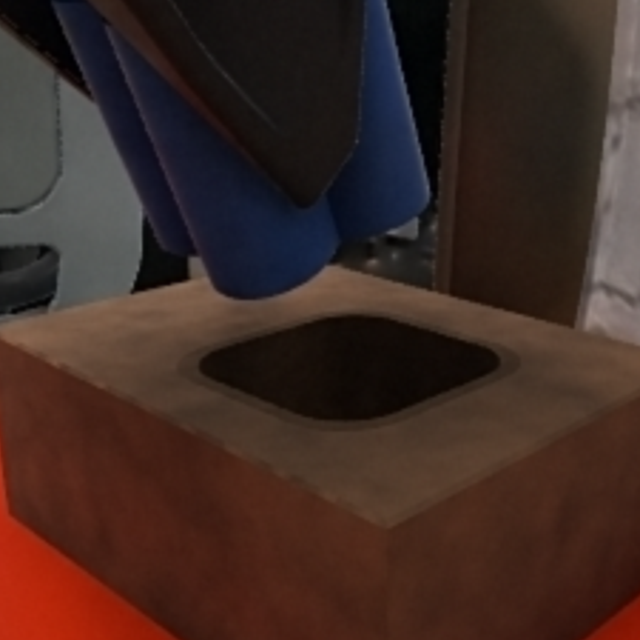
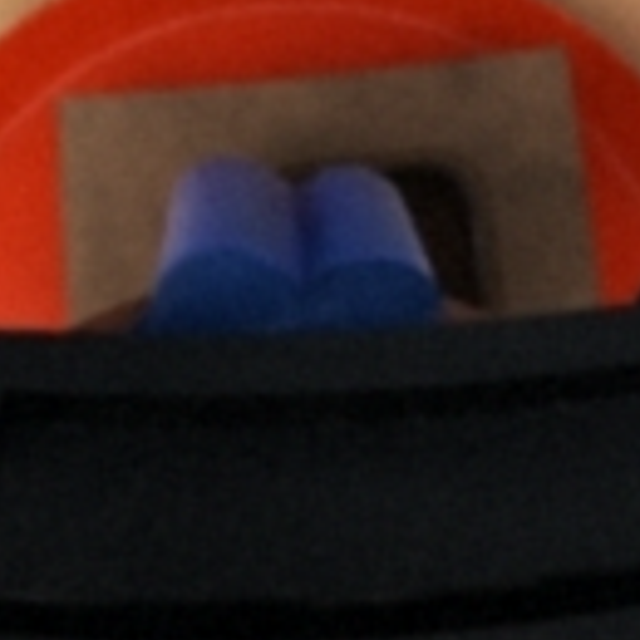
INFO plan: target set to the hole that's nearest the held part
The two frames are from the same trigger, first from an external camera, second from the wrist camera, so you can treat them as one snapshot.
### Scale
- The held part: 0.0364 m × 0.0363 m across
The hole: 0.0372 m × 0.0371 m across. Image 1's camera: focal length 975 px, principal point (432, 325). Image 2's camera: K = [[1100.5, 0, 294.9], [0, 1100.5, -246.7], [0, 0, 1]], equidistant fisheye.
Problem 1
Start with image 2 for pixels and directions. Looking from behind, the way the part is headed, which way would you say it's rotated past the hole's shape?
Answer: Clockwise.

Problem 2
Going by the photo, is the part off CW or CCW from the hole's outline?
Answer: It's off 11° CW.

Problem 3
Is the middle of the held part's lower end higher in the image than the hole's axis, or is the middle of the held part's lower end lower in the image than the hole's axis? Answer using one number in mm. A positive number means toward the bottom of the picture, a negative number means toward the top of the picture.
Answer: -1

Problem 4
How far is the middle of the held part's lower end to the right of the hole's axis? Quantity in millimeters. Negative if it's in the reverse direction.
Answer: -15

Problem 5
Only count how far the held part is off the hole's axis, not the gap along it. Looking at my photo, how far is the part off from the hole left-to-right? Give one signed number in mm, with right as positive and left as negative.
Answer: -15 mm

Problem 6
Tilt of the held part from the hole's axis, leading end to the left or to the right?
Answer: Left

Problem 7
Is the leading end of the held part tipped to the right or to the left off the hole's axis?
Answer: Left

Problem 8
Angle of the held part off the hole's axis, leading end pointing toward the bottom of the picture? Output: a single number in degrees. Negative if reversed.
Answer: -22

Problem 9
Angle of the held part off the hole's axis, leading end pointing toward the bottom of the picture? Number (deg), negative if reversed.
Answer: -22
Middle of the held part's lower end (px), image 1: (292, 214)
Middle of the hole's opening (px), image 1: (350, 360)
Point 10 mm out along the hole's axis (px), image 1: (349, 295)
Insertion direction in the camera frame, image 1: [-0.01, 0.95, 0.31]
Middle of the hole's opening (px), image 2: (379, 269)
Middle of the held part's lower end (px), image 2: (282, 267)
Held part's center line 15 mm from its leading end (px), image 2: (285, 306)
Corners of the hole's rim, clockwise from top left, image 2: (263, 177), (473, 154), (497, 359), (281, 382)
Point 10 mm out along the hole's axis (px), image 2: (379, 270)
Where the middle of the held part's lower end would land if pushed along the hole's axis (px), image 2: (292, 266)
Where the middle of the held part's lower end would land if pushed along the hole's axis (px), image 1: (296, 335)
